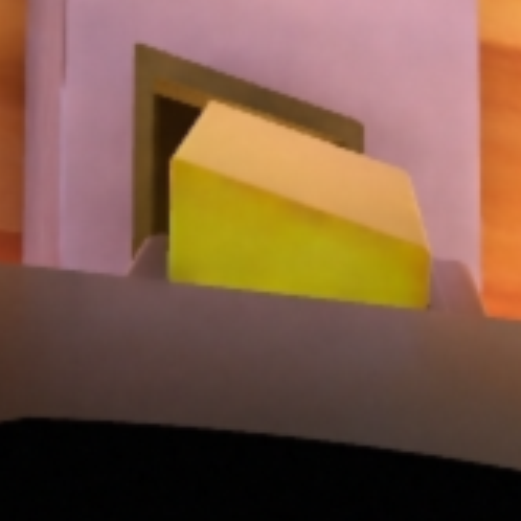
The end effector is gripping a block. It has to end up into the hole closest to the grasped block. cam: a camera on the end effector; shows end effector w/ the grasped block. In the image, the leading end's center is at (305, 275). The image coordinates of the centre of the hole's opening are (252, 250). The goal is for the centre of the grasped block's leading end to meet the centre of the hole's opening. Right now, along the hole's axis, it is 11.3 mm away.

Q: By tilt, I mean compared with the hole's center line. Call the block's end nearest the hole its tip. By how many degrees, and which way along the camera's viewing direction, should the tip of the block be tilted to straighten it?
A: 19° toward the camera
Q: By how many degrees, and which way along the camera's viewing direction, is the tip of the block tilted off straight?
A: 19° away from the camera
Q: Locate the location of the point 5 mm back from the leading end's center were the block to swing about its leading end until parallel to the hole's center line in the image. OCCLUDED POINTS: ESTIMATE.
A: (319, 279)
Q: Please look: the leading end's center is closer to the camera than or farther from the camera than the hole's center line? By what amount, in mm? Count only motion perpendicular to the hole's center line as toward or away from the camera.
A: farther, 4.3 mm
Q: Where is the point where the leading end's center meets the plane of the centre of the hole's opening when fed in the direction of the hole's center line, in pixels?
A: (277, 268)
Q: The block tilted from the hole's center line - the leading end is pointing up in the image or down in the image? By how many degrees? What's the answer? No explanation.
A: up, 16°
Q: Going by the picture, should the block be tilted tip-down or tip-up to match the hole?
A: tip-down
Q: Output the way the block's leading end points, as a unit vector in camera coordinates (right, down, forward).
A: [-0.01, -0.11, 0.99]
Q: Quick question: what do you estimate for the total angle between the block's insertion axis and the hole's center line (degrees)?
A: 25°
